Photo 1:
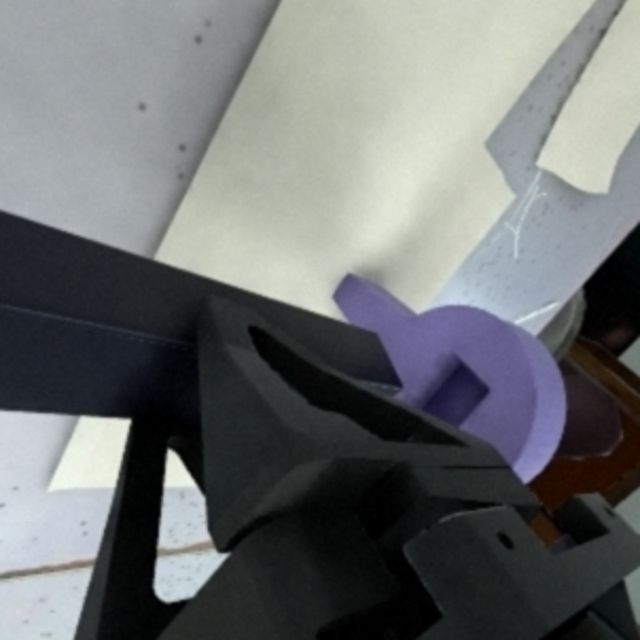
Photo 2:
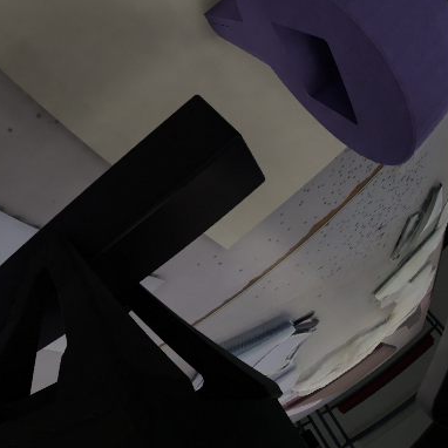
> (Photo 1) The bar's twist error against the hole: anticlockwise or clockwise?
The twist error is clockwise.
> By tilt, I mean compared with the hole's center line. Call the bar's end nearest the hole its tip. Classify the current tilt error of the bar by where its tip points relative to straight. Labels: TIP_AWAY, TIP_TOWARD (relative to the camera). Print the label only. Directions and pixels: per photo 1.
TIP_AWAY
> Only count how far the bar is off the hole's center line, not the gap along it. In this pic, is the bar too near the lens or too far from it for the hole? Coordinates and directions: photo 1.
Too far
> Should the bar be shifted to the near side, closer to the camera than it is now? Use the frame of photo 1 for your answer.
Yes
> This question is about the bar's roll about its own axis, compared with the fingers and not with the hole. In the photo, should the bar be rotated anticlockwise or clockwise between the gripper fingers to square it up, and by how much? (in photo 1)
It should be rotated 13° anticlockwise between the fingers.
